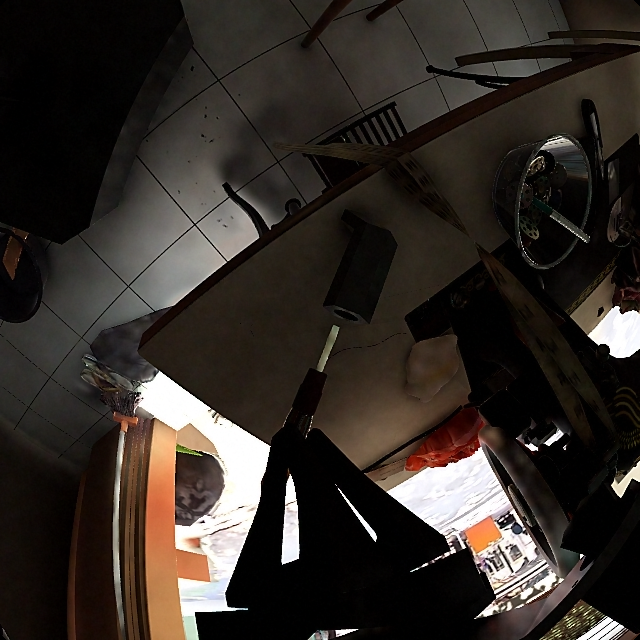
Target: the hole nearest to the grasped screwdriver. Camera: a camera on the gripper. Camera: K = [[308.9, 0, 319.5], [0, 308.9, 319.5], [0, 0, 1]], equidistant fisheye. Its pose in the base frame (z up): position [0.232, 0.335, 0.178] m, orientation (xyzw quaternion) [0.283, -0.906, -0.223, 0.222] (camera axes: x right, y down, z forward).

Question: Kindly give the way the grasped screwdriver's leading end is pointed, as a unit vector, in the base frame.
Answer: [0.05, -0.88, -0.48]
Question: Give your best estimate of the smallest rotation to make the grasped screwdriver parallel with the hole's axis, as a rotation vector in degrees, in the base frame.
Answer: [3, 1, -2]
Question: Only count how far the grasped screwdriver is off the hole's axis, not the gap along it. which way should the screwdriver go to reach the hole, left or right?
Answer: right
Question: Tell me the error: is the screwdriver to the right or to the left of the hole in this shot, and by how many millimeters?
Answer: To the left, 2.1 millimeters
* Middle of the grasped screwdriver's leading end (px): [336, 326]
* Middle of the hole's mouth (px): [345, 315]
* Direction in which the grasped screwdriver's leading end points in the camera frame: [0.37, -0.92, 0.12]
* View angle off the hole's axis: 77 deg
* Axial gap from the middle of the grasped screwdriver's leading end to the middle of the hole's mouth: 6.0 mm
